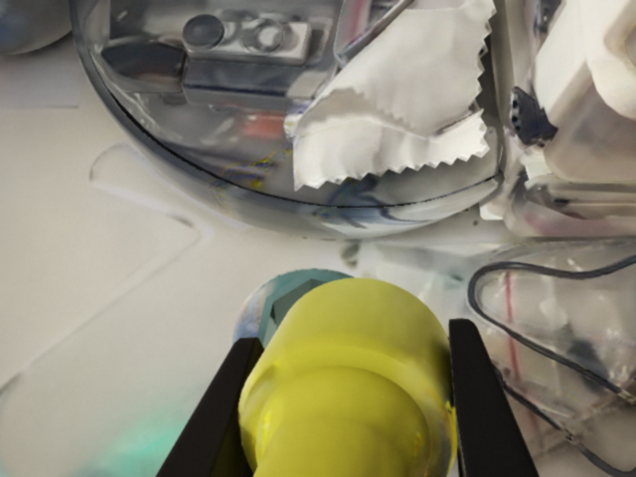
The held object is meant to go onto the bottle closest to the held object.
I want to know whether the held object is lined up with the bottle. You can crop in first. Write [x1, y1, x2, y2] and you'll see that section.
[150, 87, 540, 477]
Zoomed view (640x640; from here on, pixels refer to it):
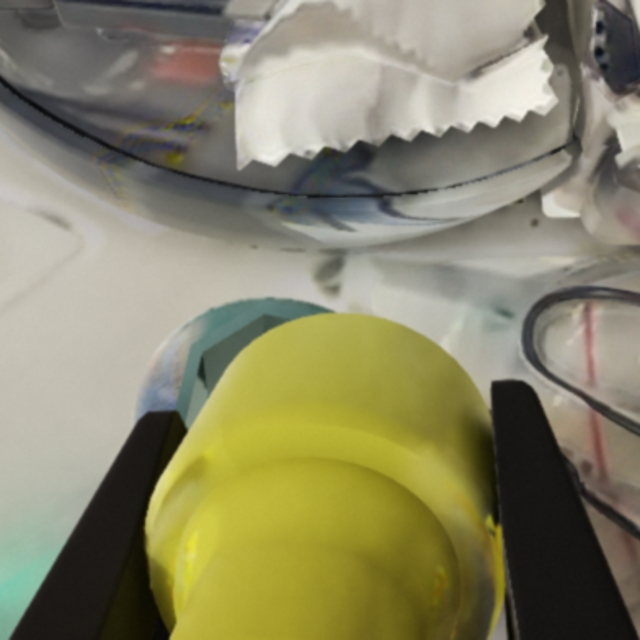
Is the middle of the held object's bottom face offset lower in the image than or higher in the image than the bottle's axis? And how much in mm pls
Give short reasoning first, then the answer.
Bottom at (350, 452), bottle at (282, 406)
Gap along the axis ≈ 9.1 mm
Pushed straight on, it lands at (342, 466)
Its miss has a component of 59.1 px toward the bottom of the picture
Scale that way ≈ 9.48 px/mm
Offset = 59.1 / 9.48 = 6.2 mm
Answer: Lower, 6.2 mm
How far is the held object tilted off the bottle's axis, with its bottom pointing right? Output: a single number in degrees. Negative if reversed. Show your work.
Bottom at (350, 452)
30 mm back along its center line: (307, 618)
If it were straight, that would be at (387, 384)
The difference has a component of 78.1 px left
At about 13.83 px/mm, that's 78.1 / 13.83 = 5.6 mm
Its upper end leans asin(5.6 / 30) = 11° that way, so its bottom points right
Answer: 11
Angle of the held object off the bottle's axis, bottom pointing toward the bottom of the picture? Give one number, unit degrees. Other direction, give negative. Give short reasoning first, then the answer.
Bottom at (350, 452)
30 mm back along its center line: (307, 618)
If it were straight, that would be at (387, 384)
The difference has a component of 225.5 px toward the bottom of the picture
At about 14.09 px/mm, that's 225.5 / 14.09 = 16.0 mm
Its upper end leans asin(16.0 / 30) = 32° that way, so its bottom points toward the top of the picture
Answer: -32
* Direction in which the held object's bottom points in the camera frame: [0.16, -0.23, 0.96]
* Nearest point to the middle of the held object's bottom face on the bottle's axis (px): (285, 388)
